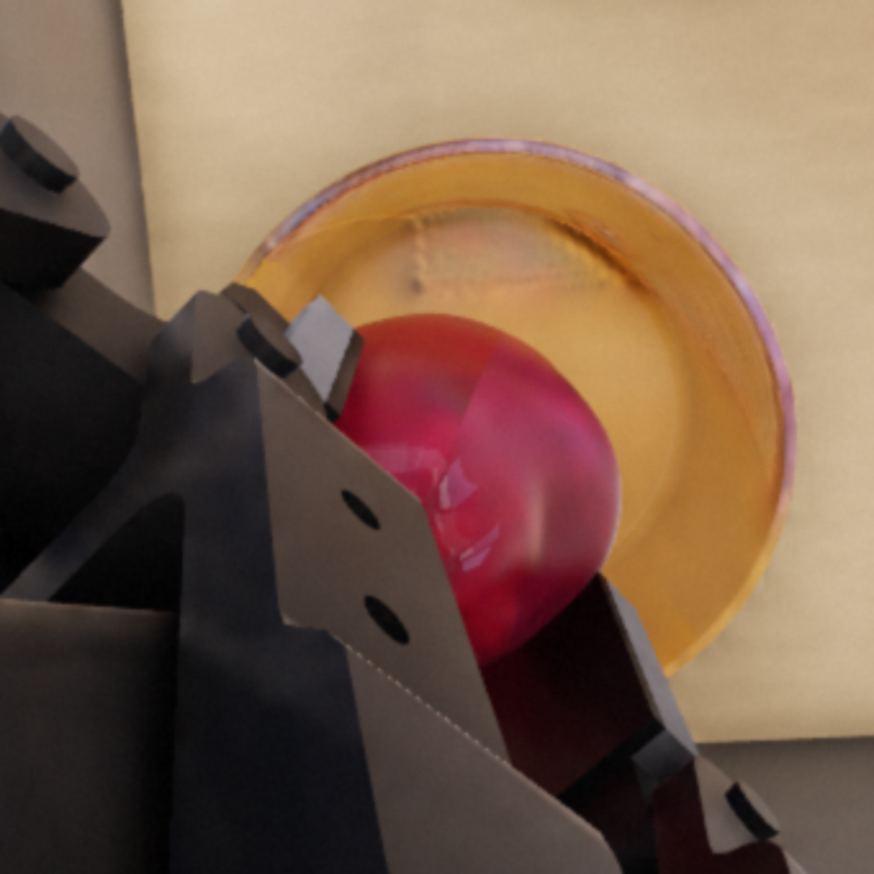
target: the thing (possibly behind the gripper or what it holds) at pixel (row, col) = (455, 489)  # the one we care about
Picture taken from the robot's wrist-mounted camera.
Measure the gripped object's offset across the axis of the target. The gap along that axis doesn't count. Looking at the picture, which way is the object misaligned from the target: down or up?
Down
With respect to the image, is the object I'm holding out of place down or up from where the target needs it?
down
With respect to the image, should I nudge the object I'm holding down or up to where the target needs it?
up
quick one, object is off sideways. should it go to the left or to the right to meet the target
to the right
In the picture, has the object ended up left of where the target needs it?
Yes
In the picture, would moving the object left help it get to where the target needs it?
No
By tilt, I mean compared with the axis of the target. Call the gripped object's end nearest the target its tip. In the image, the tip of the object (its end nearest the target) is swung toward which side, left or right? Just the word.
right
